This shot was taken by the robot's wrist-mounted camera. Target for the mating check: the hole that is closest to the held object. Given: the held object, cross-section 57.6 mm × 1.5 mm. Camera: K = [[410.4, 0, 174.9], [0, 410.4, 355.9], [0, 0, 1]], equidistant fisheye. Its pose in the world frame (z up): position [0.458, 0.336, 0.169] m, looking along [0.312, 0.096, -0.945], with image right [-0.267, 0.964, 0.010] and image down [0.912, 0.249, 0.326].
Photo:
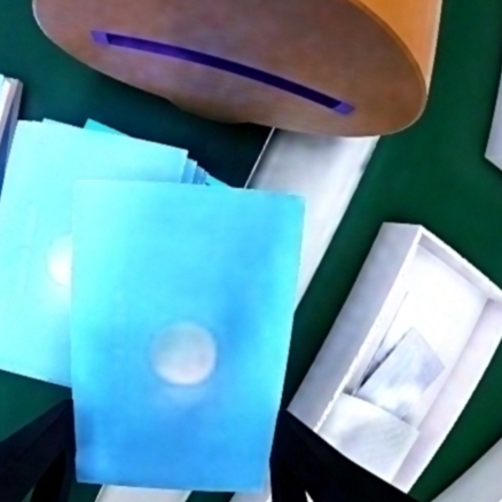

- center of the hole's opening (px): (224, 65)
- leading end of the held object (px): (191, 184)
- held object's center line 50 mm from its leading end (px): (178, 377)
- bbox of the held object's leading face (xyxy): [74, 180, 305, 196]
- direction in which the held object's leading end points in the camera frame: [0.06, -0.95, -0.31]
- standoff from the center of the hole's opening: 34.8 mm
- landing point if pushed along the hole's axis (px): (228, 59)

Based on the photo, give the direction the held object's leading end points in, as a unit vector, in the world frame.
[-0.98, -0.21, -0.02]

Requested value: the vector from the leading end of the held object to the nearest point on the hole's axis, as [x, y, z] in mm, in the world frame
[0.0, -0.3, -4.5]

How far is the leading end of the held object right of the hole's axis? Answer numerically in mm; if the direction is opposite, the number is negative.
+0.4

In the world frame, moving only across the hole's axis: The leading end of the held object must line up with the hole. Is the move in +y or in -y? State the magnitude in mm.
-y, 0.3 mm

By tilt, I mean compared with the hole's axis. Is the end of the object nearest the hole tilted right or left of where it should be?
left

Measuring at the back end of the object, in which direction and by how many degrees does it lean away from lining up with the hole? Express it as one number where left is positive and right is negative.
-12°

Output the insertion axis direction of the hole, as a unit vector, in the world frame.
[-1.00, 0.00, 0.00]

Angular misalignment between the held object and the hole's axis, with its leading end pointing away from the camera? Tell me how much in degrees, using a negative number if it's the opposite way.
+1

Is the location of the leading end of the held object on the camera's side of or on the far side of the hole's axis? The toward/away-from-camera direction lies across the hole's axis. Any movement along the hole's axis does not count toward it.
camera's side

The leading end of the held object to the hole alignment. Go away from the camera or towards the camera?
away

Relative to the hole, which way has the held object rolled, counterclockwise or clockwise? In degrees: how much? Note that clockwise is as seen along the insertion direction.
counterclockwise, 1 deg
